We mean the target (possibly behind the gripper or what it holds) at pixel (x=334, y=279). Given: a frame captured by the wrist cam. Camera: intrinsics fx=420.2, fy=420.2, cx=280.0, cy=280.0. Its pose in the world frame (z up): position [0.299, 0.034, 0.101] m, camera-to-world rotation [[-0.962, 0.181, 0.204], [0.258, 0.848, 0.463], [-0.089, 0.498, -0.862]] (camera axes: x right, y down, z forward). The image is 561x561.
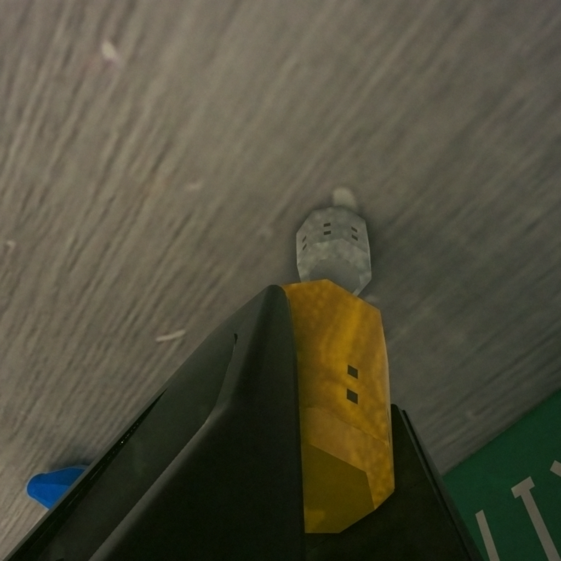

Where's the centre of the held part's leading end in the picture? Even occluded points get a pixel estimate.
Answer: (311, 341)
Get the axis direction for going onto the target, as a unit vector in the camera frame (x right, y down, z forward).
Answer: [0.09, -0.50, 0.86]
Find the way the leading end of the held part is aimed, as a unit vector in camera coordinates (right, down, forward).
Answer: [0.13, -0.54, 0.83]
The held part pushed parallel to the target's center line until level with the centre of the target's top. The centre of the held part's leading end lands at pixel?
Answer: (313, 284)
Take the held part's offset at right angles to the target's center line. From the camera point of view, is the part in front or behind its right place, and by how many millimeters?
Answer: Behind, 1.1 mm
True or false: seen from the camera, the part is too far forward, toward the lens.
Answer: False
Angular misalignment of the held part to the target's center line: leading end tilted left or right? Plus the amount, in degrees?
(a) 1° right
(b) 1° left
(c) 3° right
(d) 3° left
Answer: c
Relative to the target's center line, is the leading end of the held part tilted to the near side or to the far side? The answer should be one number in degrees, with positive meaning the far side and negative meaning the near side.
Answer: -3
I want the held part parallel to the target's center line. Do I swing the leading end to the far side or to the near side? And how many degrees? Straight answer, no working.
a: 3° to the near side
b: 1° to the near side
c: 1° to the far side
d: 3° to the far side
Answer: d
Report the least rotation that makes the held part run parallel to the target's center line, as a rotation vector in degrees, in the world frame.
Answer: [2, -3, 0]
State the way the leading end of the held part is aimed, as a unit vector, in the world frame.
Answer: [-0.05, -0.03, -1.00]
